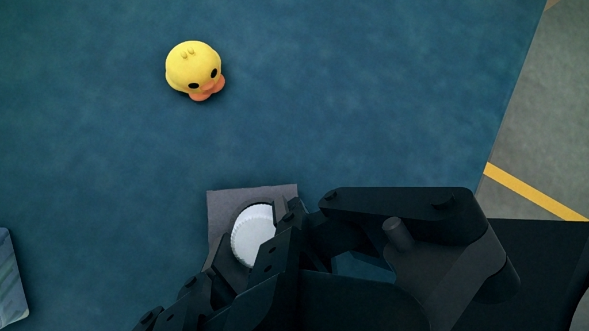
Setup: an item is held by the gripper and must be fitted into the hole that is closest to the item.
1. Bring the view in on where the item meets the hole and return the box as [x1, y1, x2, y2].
[230, 170, 350, 290]
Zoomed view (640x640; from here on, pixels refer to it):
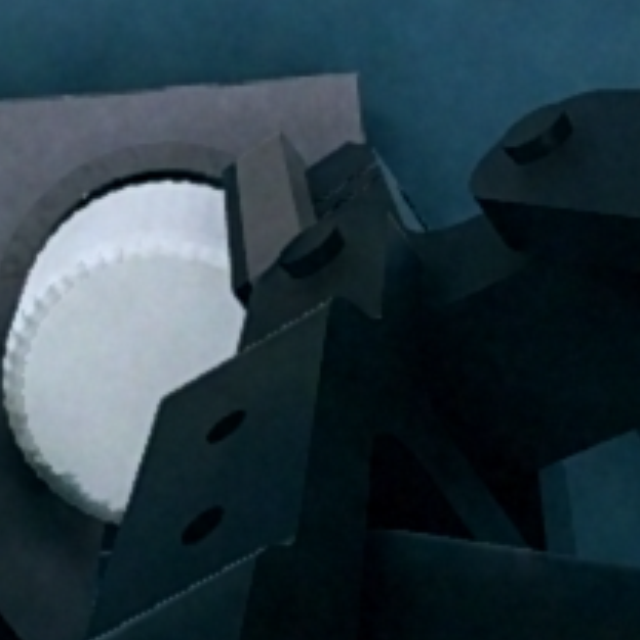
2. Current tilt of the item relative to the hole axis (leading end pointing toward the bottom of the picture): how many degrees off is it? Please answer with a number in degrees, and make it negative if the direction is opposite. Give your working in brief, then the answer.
Leading end at [169, 321]
10 mm back along its center line: [165, 359]
If it were straight, that would be at [170, 328]
The difference has a component of 30.9 px toward the bottom of the picture
At about 10.68 px/mm, that's 30.9 / 10.68 = 2.9 mm
Its back end leans asin(2.9 / 10) = 17° that way, so its leading end points toward the top of the picture
Final answer: -17
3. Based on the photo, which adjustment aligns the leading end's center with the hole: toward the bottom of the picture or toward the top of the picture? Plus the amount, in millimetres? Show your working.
Leading end at [169, 321], hole at [167, 314]
Gap along the axis ≈ 5.4 mm
Pushed straight in, it lands at [168, 318]
Its miss has a component of 3.5 px toward the bottom of the picture
Scale that way ≈ 9.71 px/mm
Offset = 3.5 / 9.71 = 0.4 mm
Final answer: 0.4 mm up
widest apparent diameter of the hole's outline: 300 px
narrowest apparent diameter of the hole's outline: 291 px
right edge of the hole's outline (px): [313, 313]
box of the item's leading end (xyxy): [20, 179, 316, 460]
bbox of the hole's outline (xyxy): [18, 167, 313, 465]
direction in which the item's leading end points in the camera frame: [-0.07, -0.15, 0.99]
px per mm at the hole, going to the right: 9.6
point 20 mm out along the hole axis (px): [168, 328]
